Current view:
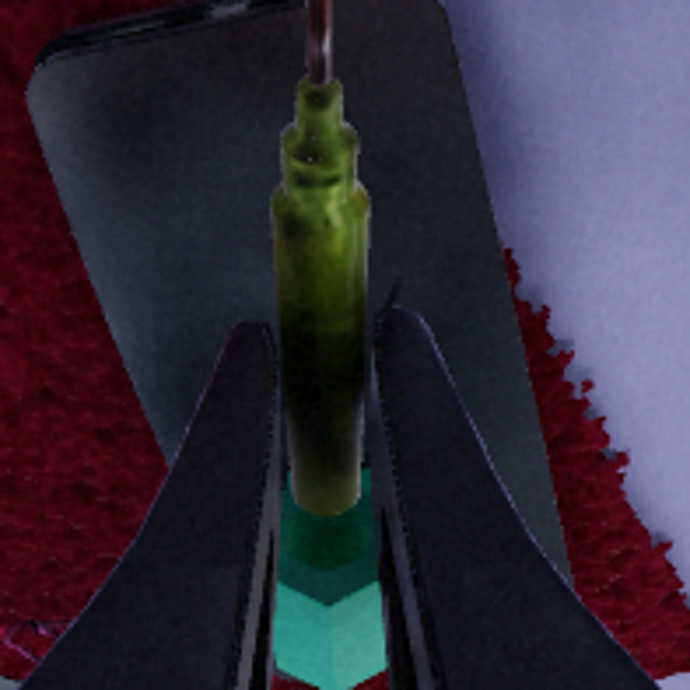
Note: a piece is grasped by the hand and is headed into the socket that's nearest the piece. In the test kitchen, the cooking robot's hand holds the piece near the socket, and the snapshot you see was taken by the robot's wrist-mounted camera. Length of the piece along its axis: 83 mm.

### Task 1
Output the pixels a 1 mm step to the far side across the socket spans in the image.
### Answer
6.7
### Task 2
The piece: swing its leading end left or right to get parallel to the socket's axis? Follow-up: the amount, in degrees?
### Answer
1.2 deg right
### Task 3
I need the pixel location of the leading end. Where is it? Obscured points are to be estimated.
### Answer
(326, 491)
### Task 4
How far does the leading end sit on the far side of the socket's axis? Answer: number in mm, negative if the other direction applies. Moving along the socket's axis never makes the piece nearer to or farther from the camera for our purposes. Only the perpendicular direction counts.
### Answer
1
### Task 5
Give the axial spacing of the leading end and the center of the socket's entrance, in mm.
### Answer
12
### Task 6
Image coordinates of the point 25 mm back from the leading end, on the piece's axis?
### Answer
(323, 361)
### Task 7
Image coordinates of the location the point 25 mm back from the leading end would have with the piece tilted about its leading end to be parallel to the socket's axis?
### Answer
(319, 381)
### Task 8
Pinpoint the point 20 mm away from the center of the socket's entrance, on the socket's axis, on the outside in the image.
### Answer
(321, 465)
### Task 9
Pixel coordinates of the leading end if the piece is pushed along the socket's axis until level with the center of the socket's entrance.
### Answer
(328, 530)
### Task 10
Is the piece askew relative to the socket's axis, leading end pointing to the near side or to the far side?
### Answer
Near side
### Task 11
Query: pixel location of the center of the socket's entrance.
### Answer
(326, 535)
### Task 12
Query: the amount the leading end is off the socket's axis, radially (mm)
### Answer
1
